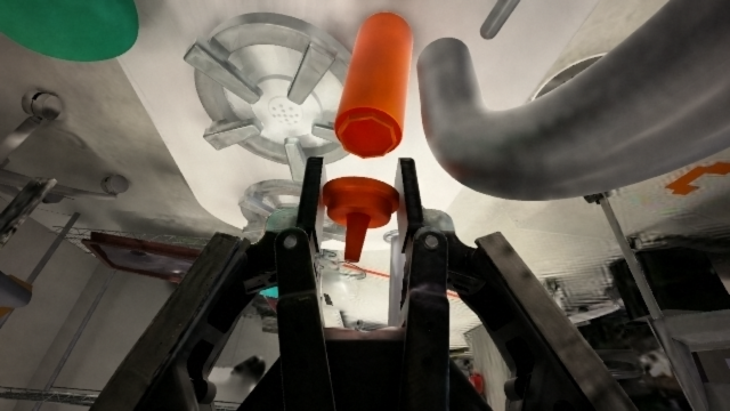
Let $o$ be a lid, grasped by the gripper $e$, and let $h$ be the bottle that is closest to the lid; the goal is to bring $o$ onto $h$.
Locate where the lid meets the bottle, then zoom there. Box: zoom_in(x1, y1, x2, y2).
zoom_in(250, 100, 480, 330)
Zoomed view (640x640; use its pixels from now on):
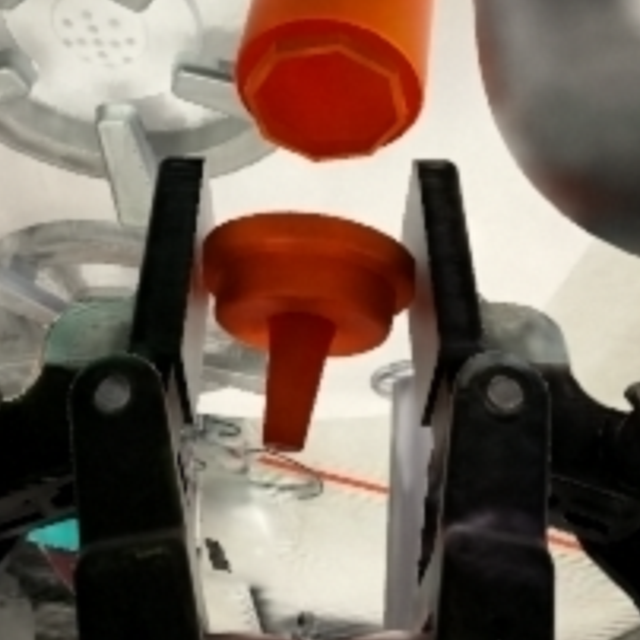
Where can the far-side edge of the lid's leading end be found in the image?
[304, 303]
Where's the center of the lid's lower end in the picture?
[309, 260]
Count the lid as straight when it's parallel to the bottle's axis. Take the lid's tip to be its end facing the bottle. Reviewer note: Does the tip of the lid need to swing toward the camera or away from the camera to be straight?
The tip needs to swing 9° away from the camera.
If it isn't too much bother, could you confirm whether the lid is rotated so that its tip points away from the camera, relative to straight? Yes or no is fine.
No
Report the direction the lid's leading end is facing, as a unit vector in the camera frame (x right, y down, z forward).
[0.07, -0.91, 0.40]
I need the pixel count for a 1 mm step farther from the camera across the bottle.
4.0
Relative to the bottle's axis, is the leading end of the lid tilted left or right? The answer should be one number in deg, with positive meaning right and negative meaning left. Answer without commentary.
-1
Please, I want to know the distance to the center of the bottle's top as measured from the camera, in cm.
15.6 cm
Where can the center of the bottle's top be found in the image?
[324, 108]
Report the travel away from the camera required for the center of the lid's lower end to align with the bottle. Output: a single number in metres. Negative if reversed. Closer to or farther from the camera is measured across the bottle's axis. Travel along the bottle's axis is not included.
-0.0027
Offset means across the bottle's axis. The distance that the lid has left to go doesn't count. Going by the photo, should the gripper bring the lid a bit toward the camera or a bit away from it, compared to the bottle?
A bit toward the camera, 2.7 mm.
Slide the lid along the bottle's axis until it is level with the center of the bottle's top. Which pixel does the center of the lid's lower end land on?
[323, 119]
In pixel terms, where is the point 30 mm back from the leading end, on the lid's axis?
[294, 443]
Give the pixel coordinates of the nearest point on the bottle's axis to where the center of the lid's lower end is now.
[310, 251]
